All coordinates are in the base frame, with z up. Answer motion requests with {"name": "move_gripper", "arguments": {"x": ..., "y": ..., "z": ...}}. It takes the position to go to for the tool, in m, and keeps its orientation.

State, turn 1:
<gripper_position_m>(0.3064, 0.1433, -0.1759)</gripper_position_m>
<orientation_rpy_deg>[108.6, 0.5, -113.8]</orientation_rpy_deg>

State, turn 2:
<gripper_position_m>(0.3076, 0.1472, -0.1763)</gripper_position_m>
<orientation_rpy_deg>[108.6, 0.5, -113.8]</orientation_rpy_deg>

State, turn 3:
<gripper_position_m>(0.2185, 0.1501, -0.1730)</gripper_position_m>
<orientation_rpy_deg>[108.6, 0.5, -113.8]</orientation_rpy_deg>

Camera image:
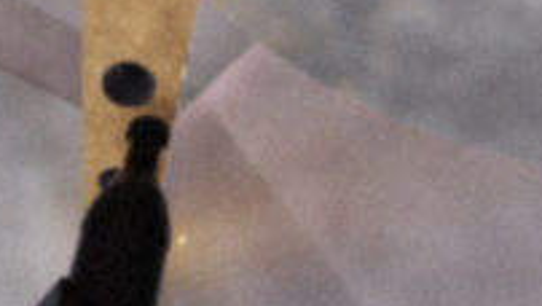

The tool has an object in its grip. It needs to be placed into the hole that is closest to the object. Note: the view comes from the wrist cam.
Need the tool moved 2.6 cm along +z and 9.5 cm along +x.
{"name": "move_gripper", "arguments": {"x": 0.3135, "y": 0.1501, "z": -0.1470}}
